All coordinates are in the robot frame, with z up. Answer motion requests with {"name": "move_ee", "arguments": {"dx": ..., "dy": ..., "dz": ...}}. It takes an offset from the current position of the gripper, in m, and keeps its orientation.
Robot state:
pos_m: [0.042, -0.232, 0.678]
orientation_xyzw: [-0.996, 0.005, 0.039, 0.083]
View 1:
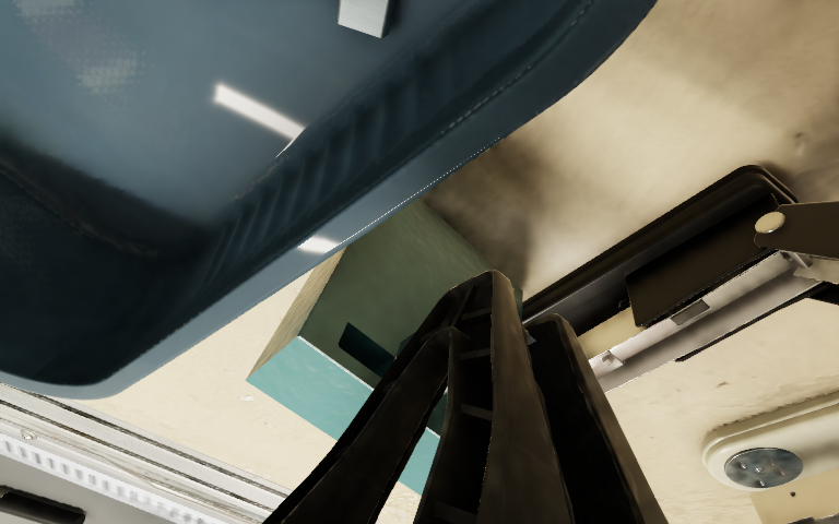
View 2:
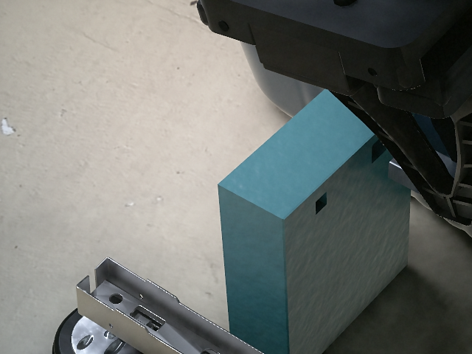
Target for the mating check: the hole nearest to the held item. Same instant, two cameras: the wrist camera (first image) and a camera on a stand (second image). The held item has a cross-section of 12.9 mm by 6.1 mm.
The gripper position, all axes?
[0.042, -0.232, 0.678]
